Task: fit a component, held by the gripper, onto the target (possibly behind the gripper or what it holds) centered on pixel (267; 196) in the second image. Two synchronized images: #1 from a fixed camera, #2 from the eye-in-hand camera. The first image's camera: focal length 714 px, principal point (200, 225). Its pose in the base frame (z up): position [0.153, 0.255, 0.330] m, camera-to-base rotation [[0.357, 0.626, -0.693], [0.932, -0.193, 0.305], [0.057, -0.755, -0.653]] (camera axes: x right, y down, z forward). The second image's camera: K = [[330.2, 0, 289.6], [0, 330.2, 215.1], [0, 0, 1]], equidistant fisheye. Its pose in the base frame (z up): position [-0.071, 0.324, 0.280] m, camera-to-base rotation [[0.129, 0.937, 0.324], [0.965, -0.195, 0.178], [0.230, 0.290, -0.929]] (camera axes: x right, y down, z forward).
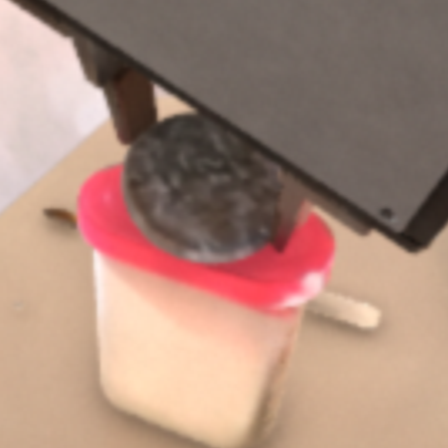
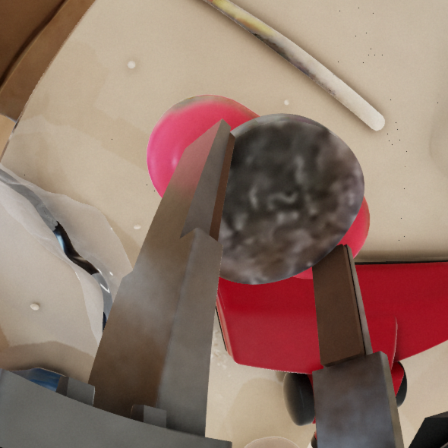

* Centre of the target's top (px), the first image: (204, 214)
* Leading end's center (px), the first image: (207, 191)
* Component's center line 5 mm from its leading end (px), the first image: (210, 182)
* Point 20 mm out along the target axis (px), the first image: (208, 171)
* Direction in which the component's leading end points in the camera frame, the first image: [-0.20, 0.58, 0.79]
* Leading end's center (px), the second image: (273, 203)
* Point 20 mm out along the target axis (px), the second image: (277, 211)
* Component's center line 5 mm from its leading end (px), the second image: (277, 210)
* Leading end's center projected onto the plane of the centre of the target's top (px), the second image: (268, 196)
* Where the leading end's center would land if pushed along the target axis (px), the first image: (205, 213)

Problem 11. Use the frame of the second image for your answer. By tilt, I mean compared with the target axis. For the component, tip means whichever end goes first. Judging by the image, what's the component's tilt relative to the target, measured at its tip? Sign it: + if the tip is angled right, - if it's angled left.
-5°

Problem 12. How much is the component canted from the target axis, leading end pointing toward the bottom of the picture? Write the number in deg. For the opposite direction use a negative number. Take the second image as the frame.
-14
